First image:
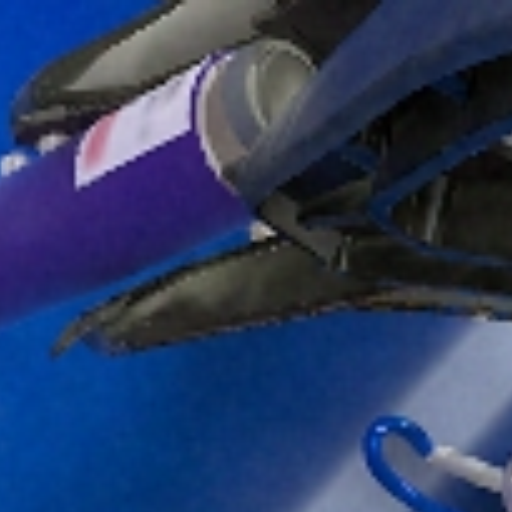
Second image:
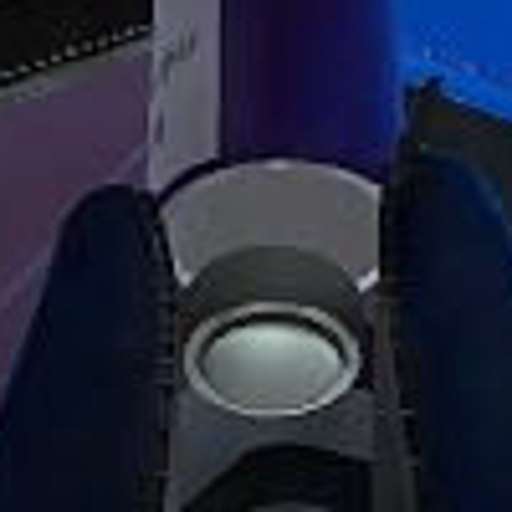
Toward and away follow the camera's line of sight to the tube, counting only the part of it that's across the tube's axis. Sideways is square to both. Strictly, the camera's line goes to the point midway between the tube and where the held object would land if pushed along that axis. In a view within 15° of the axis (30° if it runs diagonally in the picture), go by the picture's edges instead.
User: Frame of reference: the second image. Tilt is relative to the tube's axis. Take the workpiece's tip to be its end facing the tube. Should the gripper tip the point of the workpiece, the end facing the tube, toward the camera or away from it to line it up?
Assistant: Toward the camera

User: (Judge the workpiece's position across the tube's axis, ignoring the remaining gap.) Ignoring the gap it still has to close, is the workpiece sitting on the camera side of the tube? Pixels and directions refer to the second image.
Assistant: No

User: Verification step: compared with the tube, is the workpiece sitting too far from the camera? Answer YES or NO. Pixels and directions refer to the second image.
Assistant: YES
